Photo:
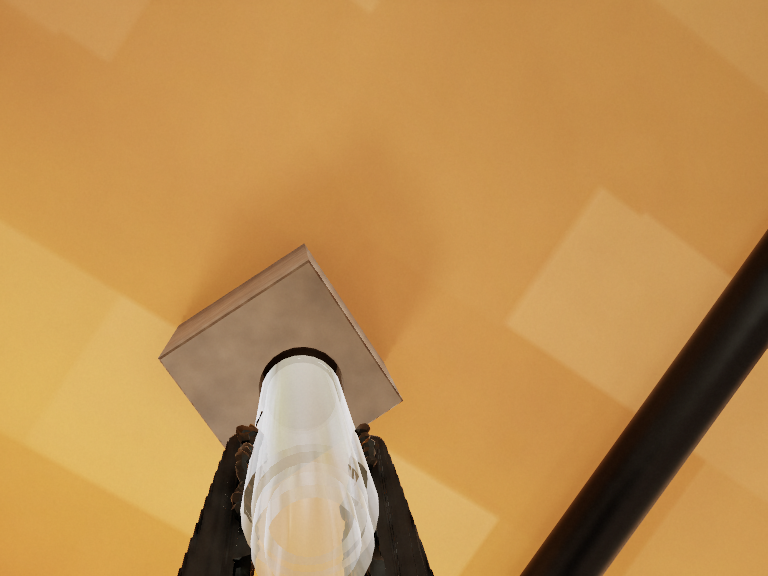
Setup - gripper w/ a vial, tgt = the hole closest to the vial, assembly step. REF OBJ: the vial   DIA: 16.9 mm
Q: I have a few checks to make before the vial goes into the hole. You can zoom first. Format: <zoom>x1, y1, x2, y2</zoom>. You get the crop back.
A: <zoom>160, 206, 530, 576</zoom>
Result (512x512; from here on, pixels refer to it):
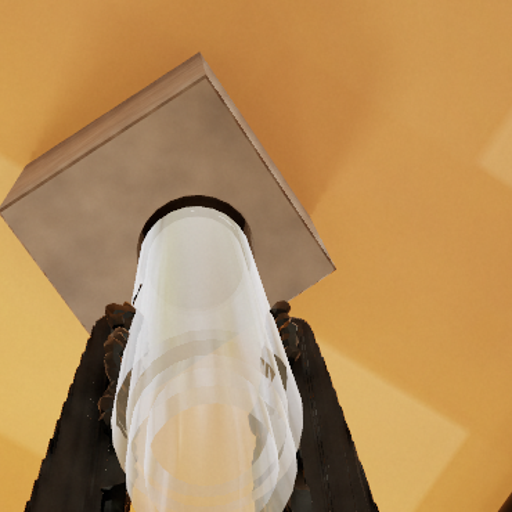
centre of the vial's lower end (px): (195, 260)
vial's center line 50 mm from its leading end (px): (203, 360)
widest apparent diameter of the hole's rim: 119 px
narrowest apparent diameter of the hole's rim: 113 px
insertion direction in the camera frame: [-0.13, -0.16, 0.98]
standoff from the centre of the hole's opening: 24.5 mm
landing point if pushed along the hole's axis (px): (192, 218)
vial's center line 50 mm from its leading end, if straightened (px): (207, 401)

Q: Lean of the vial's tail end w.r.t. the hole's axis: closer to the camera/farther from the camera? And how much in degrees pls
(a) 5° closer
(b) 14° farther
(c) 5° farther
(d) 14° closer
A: a

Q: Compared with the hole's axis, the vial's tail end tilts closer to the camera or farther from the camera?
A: closer

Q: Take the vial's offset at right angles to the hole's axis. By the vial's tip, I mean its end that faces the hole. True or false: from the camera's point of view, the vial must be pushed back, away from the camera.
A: True

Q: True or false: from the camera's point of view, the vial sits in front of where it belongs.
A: True

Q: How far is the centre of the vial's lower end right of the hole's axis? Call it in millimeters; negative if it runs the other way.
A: -0.2
